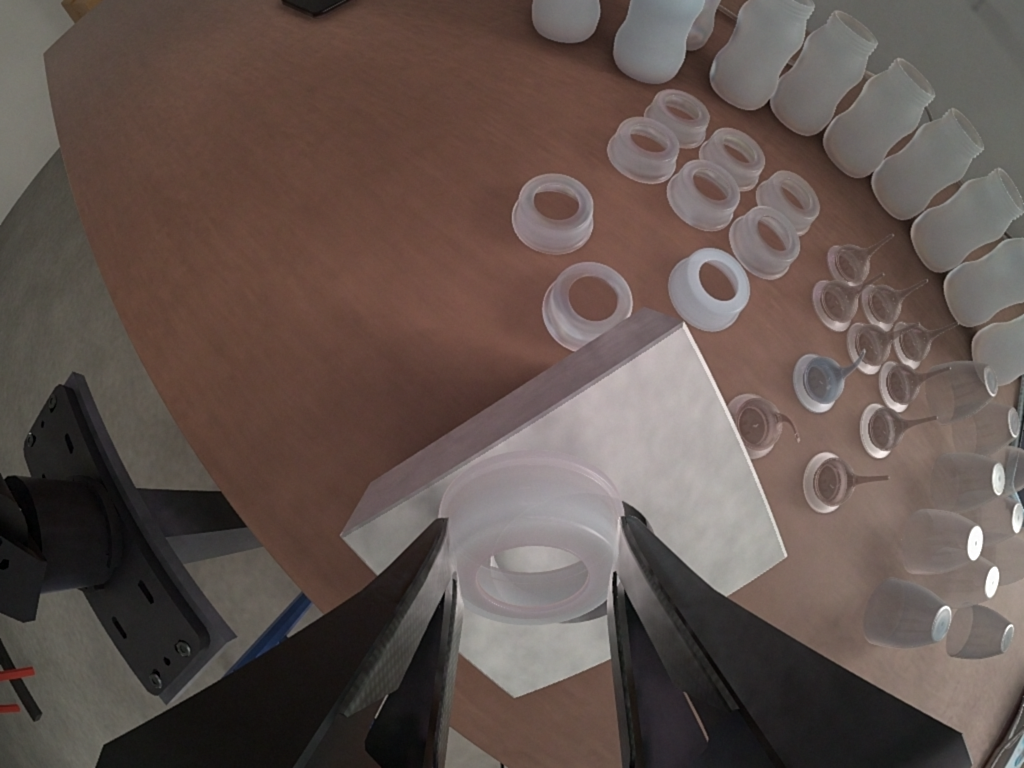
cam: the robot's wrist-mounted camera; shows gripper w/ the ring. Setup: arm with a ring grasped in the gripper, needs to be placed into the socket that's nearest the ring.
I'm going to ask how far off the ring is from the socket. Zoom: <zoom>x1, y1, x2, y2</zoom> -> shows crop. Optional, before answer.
<zoom>300, 250, 750, 700</zoom>
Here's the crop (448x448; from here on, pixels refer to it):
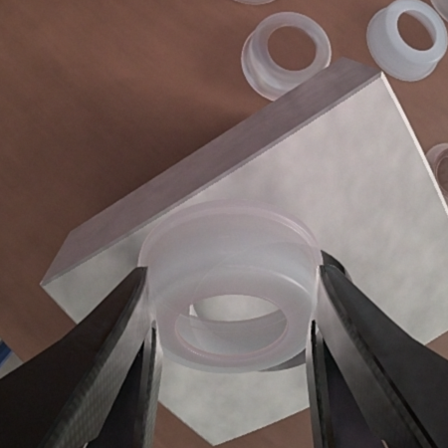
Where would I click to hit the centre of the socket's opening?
(274, 314)
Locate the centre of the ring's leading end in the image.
(230, 270)
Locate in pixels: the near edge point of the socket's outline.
(265, 243)
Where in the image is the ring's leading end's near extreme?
(214, 198)
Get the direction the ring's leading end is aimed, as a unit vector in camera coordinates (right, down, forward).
[0.01, -0.48, 0.88]
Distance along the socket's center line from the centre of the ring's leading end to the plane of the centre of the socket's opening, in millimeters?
5.8 mm
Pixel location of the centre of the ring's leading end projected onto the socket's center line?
(277, 327)
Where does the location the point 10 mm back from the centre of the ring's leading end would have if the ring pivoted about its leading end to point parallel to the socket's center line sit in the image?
(232, 294)
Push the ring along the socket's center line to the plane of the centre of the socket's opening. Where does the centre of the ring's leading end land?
(229, 258)
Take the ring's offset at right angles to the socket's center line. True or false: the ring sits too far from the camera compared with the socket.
False
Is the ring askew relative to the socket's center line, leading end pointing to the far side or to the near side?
Near side
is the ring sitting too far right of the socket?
no
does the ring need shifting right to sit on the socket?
yes
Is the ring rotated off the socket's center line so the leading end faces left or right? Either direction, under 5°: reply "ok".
ok
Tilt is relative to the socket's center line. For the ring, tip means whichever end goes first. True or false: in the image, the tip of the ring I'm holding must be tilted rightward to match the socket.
False
